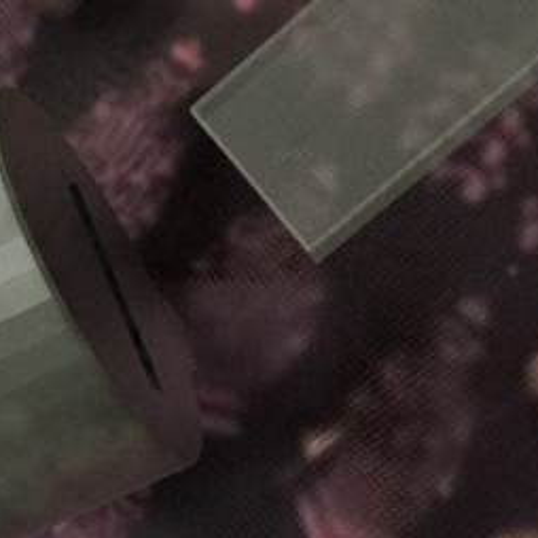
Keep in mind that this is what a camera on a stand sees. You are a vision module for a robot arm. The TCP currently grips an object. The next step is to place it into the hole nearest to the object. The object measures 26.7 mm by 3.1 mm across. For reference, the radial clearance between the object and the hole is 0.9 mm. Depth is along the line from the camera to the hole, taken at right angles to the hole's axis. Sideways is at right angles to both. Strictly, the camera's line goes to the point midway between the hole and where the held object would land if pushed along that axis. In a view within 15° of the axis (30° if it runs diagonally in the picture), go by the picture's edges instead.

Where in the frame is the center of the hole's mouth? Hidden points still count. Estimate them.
(113, 282)
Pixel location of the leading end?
(250, 184)
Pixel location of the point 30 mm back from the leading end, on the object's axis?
(454, 10)
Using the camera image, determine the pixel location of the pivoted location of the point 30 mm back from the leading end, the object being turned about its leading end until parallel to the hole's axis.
(490, 69)
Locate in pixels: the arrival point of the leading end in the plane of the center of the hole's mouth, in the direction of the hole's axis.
(101, 255)
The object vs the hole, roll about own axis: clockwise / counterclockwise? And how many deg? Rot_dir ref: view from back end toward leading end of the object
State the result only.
clockwise, 17°
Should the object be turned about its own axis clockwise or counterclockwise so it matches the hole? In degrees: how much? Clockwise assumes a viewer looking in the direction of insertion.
counterclockwise, 17°
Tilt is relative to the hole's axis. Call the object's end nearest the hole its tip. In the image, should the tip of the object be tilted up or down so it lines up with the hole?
up
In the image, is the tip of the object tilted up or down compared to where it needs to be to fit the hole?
down
